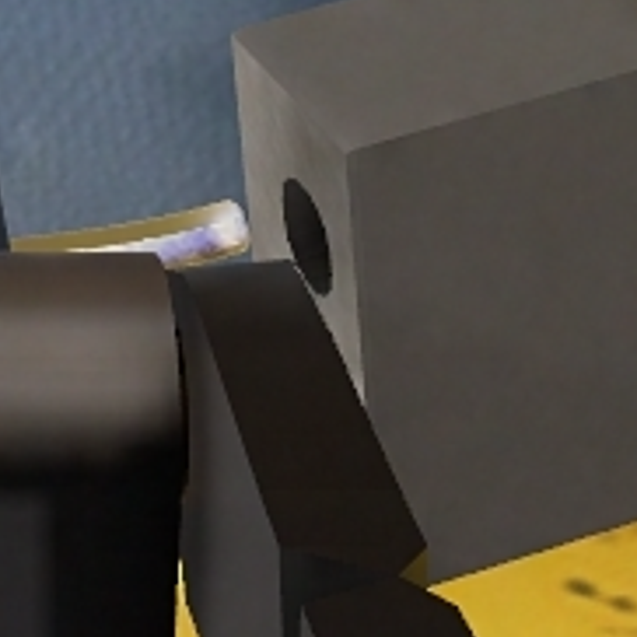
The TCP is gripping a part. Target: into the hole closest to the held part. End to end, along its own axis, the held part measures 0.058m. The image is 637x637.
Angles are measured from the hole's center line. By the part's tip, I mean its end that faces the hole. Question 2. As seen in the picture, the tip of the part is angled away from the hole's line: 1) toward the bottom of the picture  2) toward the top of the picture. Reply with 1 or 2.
1

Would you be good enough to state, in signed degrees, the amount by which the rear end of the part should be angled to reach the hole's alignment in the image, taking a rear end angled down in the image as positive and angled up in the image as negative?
+8°

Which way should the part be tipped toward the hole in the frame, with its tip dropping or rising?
rising

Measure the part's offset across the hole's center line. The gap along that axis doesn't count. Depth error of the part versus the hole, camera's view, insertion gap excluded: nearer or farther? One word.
nearer

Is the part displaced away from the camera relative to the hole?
No

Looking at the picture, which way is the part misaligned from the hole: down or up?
Up

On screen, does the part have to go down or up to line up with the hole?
Down
